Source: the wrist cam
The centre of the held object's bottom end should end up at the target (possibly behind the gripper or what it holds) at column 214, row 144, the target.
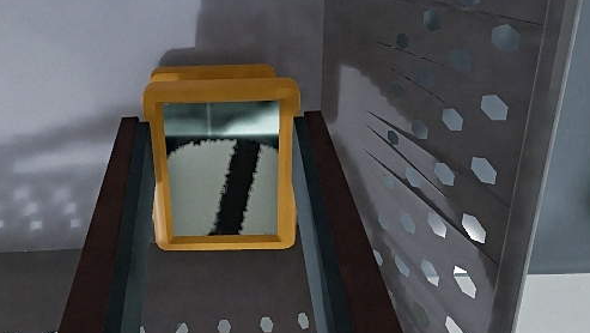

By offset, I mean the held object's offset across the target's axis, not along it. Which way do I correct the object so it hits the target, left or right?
left
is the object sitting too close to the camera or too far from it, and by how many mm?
too close to the camera, 5 mm
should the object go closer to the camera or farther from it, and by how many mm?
farther from the camera, 5 mm
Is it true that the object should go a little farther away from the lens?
Yes
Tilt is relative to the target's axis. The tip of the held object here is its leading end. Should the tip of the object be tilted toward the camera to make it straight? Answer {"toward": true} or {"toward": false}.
{"toward": false}
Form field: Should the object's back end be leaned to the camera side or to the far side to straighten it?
The back end should be leaned 4° to the camera side.
